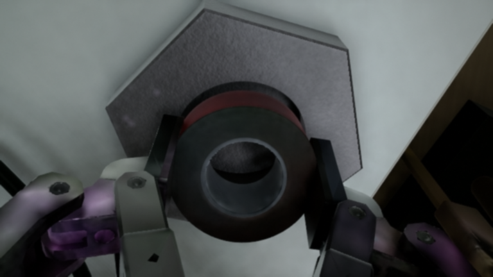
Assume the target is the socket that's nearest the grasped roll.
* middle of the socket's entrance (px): (241, 140)
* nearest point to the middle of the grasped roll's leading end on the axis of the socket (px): (242, 153)
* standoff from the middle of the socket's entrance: 10.3 mm
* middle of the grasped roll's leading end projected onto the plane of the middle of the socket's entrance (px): (240, 140)
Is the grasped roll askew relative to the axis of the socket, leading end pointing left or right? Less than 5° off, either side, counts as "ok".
ok
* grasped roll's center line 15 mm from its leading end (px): (242, 168)
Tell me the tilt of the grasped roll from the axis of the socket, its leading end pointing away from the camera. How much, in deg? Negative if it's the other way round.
11
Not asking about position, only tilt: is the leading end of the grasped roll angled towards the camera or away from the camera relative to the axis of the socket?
away
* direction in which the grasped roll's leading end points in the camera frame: [-0.04, -0.33, 0.94]
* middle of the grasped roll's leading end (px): (241, 153)
